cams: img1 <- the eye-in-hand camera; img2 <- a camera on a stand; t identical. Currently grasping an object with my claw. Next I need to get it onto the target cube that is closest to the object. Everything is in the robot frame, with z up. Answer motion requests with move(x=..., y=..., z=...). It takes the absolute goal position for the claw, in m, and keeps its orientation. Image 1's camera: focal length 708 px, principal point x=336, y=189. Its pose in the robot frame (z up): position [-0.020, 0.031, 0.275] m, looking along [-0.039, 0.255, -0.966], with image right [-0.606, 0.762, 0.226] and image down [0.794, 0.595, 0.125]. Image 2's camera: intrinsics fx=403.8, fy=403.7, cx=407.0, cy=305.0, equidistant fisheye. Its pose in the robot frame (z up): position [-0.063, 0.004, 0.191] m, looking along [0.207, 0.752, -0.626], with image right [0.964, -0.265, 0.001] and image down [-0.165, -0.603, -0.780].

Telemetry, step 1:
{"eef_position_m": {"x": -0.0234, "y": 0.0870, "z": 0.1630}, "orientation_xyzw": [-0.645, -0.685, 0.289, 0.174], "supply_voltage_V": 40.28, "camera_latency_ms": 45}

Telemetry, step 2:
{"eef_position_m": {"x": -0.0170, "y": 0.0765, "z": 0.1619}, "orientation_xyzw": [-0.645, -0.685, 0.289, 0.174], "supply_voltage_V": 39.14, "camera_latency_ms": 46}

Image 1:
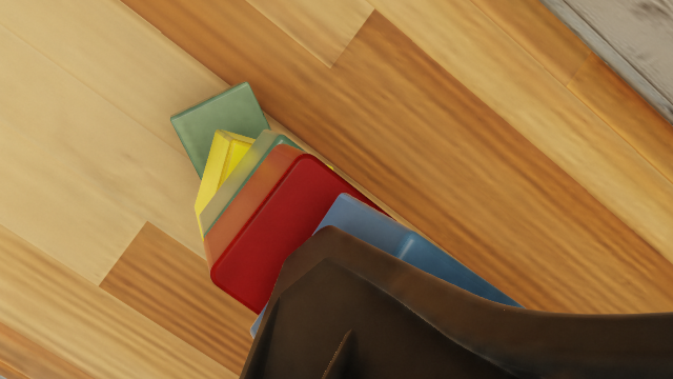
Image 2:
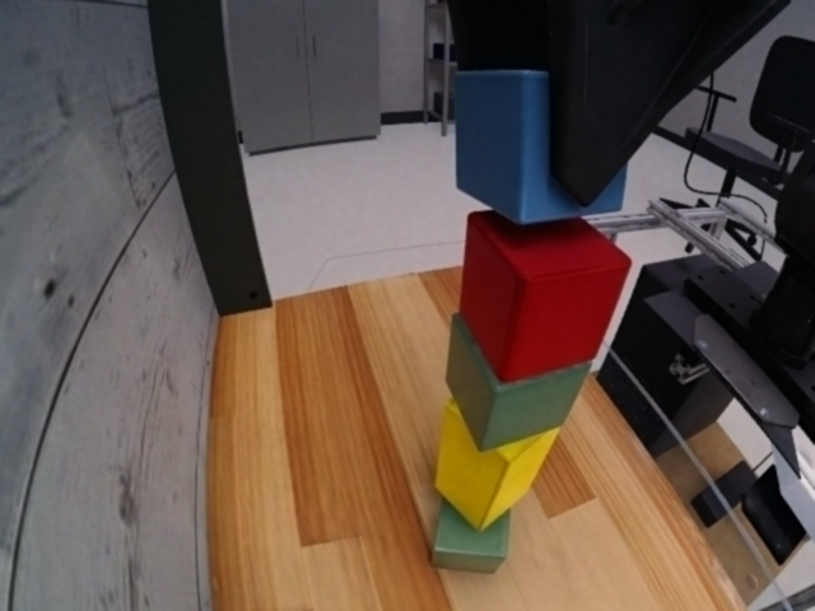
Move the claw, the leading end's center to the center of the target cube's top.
move(x=-0.0182, y=0.0678, z=0.1574)
